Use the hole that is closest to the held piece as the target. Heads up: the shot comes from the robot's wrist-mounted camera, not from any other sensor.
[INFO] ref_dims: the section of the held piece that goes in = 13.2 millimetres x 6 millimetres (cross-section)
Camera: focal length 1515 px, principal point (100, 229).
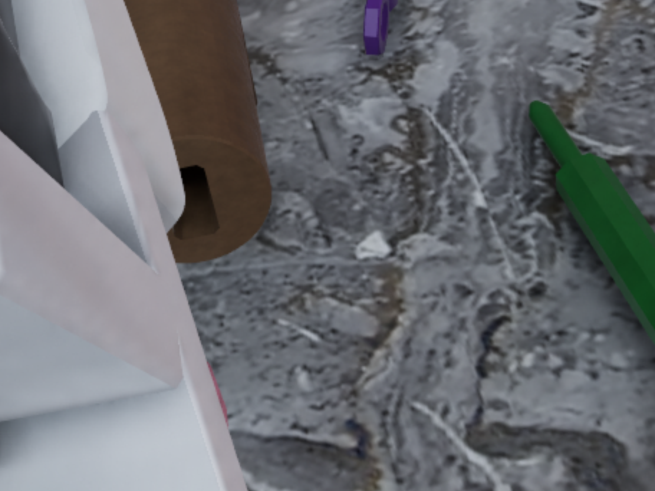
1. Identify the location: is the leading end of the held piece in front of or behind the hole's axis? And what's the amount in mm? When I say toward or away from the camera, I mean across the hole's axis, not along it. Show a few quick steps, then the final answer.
Leading end at (197, 388), hole at (189, 203)
Gap along the axis ≈ 31.9 mm
Pushed straight in, it lands at (180, 238)
Its miss has a component of 33.5 px away from the viewer
Scale that way ≈ 4.81 px/mm
Offset = 33.5 / 4.81 = 7.0 mm
=> behind, 7.0 mm
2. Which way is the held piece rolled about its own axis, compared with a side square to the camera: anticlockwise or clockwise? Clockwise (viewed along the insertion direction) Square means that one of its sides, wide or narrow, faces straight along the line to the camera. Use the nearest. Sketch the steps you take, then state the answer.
Across its leading end, its midline runs from (177, 393) to (218, 382)
Square to the camera, that would run from (176, 388) to (219, 387)
So it's rolled about 16° anticlockwise
=> anticlockwise
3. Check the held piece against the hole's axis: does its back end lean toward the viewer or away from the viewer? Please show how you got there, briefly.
Leading end at (197, 388)
10 mm back along its center line: (199, 431)
If it were straight, that would be at (203, 442)
The difference has a component of 9.8 px toward the viewer
At about 4.81 px/mm, that's 9.8 / 4.81 = 2.0 mm
Its back end leans asin(2.0 / 10) = 12° that way, so its leading end points away from the viewer
=> toward
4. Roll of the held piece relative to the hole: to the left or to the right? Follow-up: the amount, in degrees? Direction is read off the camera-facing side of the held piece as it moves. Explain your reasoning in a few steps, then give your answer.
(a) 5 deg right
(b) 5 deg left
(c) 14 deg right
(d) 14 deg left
Across its leading end, its midline runs from (177, 393) to (218, 382)
Matched to the hole, that would run from (177, 391) to (218, 384)
So it's rolled about 5° to the left
=> b
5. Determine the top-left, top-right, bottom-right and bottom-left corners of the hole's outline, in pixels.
(156, 173), (202, 163), (220, 232), (176, 241)
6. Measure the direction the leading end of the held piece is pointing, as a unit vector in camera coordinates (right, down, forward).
[0.03, -0.50, 0.87]
